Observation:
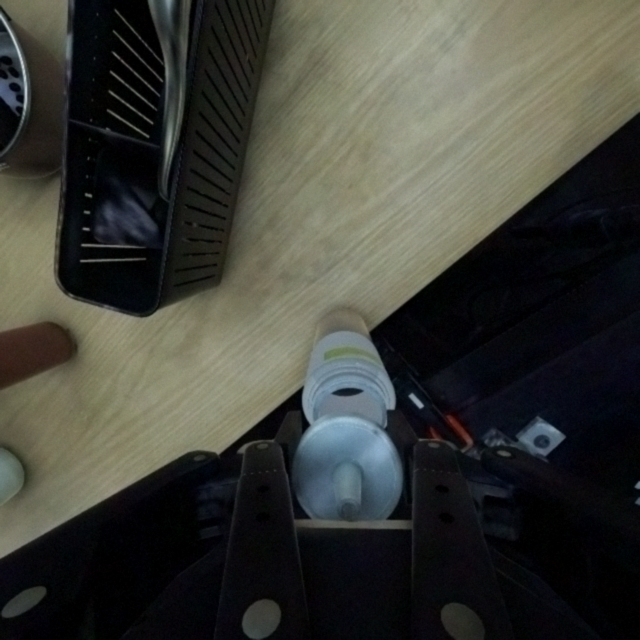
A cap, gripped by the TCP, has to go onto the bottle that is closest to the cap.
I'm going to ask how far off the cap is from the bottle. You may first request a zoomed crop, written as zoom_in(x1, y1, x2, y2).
zoom_in(220, 330, 520, 630)
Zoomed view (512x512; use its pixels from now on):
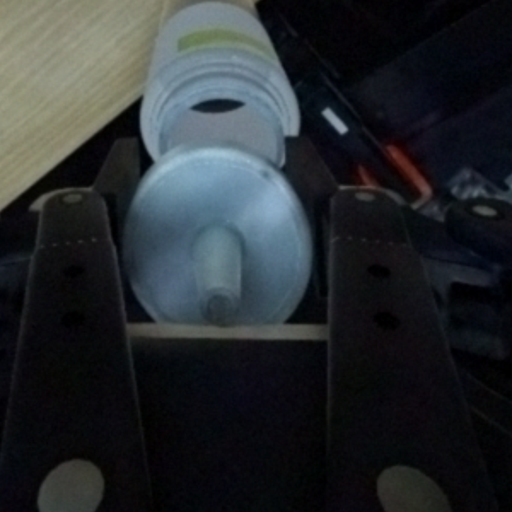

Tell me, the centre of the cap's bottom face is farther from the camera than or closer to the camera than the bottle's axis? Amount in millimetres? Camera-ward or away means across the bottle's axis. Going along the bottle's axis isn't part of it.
4.3 mm farther

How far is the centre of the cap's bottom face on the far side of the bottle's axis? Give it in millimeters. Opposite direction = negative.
4.3

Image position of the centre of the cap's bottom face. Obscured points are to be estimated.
(215, 228)

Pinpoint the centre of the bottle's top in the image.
(221, 149)

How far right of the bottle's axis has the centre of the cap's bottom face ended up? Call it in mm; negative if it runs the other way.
-3.2

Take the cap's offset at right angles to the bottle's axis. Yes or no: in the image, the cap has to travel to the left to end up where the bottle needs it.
No

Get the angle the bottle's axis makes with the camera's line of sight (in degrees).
32

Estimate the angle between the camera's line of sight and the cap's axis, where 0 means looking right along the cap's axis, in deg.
20

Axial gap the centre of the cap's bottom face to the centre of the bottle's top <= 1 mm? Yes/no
No

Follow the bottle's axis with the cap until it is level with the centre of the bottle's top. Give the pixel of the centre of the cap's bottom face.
(211, 163)

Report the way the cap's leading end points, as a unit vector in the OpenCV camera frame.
[0.07, 0.12, 0.99]

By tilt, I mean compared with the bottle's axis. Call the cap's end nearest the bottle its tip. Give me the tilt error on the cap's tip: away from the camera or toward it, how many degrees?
Away from the camera, 20°

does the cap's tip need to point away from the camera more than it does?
no
